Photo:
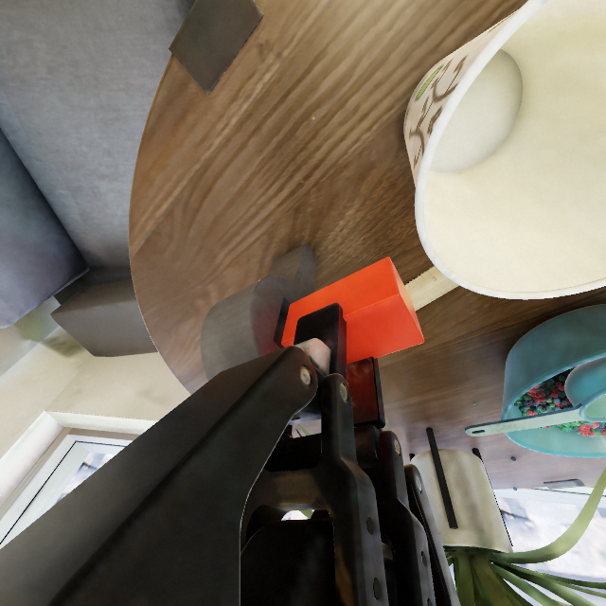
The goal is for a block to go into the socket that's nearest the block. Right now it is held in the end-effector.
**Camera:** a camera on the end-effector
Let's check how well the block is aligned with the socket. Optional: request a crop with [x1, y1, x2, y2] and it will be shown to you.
[200, 200, 460, 460]
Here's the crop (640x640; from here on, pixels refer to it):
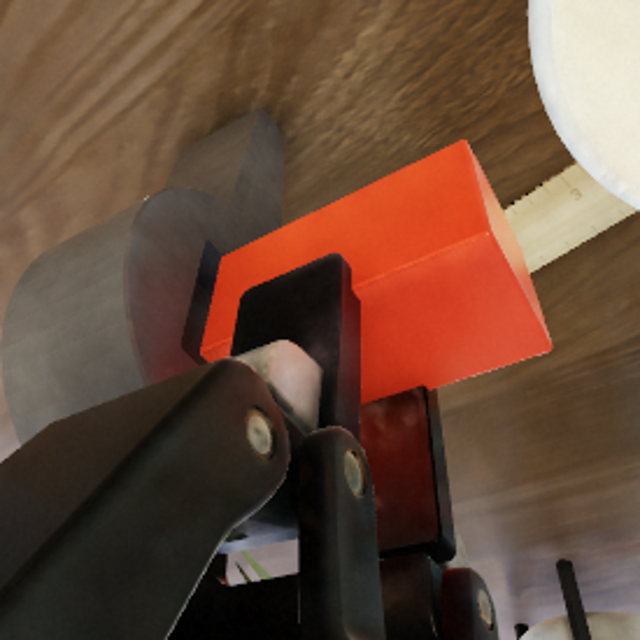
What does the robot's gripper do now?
Shift the block 2.6 mm toward the top of the picture and 6.0 mm away from the viewer. Then push it straight in.
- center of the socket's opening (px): (240, 336)
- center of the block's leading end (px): (249, 345)
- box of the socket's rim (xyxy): [179, 237, 285, 439]
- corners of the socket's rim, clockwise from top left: (206, 237), (285, 328), (275, 439), (179, 346)
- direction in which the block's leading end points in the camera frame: [-0.83, 0.36, 0.42]
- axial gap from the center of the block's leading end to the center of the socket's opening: 4.6 mm
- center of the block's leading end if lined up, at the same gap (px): (257, 329)
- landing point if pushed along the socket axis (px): (231, 352)
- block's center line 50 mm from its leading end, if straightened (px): (475, 262)
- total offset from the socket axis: 6.5 mm
